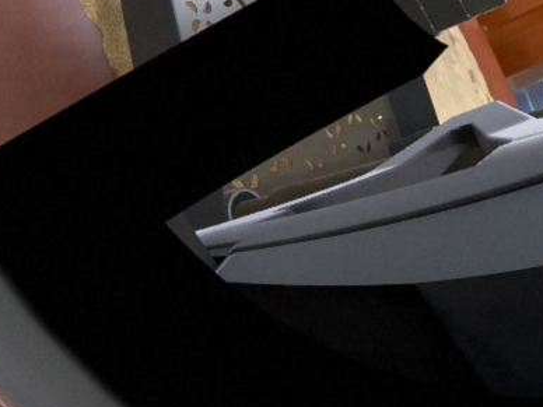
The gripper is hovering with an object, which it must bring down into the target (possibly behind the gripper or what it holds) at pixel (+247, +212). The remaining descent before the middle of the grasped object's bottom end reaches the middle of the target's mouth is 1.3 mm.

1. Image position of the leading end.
[247, 220]
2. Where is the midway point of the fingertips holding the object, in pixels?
[489, 144]
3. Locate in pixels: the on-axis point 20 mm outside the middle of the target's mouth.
[289, 203]
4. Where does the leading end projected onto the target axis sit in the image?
[250, 211]
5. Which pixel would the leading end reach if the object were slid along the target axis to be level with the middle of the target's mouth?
[244, 221]
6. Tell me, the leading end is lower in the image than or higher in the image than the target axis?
Lower
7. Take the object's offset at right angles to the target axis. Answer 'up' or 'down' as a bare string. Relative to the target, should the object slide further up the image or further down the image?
up
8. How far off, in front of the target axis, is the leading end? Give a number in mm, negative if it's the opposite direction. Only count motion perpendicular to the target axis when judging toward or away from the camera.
2.2
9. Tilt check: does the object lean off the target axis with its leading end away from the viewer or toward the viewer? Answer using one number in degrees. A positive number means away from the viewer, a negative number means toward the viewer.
0
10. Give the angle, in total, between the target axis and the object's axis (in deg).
1
